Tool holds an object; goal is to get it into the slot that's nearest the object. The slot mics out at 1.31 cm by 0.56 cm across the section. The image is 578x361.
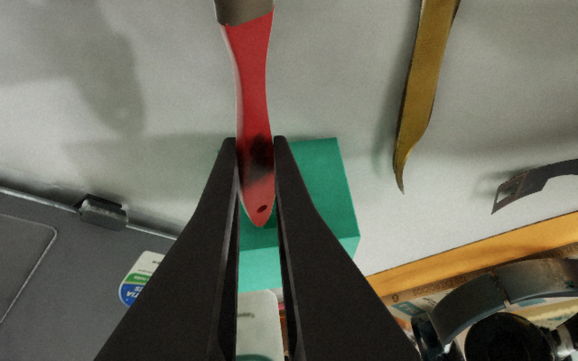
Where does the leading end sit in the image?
[259, 221]
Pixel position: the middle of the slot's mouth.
[278, 220]
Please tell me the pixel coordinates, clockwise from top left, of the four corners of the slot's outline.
[260, 216], [293, 212], [295, 225], [261, 229]
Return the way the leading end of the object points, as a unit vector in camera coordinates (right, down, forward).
[-0.02, 0.51, 0.86]
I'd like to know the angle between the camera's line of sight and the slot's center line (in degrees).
26°
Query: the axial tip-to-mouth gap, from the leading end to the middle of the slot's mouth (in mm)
2 mm
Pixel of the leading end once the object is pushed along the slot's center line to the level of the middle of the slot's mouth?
[259, 223]
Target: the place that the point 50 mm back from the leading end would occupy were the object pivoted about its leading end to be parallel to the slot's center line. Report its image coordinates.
[252, 145]
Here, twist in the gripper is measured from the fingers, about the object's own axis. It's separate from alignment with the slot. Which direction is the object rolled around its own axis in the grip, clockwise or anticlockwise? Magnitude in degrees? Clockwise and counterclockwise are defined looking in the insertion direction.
anticlockwise, 29°
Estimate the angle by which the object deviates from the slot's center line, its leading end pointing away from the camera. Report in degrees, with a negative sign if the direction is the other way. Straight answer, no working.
0
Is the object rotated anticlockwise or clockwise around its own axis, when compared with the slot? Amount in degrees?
anticlockwise, 24°
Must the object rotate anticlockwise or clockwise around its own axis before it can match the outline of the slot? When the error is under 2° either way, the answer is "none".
clockwise
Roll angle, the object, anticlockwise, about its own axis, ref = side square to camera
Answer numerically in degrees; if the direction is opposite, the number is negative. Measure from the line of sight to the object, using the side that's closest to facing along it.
26
